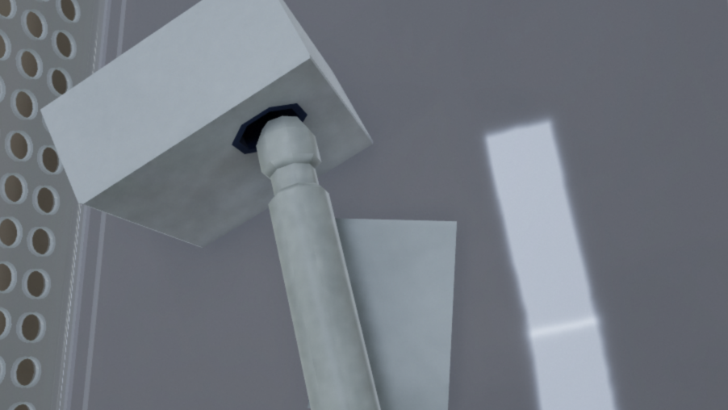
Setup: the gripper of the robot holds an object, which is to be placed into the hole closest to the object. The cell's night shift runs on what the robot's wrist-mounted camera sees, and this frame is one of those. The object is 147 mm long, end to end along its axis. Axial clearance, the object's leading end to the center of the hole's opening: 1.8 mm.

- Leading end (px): [282, 125]
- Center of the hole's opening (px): [270, 129]
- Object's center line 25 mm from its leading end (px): [305, 231]
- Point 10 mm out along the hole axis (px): [289, 166]
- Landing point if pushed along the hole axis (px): [278, 118]

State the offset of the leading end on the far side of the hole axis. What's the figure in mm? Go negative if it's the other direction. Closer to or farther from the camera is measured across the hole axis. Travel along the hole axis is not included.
-3

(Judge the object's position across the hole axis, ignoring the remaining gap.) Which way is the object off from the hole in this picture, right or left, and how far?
Right, 3 mm

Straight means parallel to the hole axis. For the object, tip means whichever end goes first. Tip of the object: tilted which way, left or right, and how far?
13.9° to the right

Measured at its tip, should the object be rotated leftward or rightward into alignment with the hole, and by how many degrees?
Leftward, 13.9°
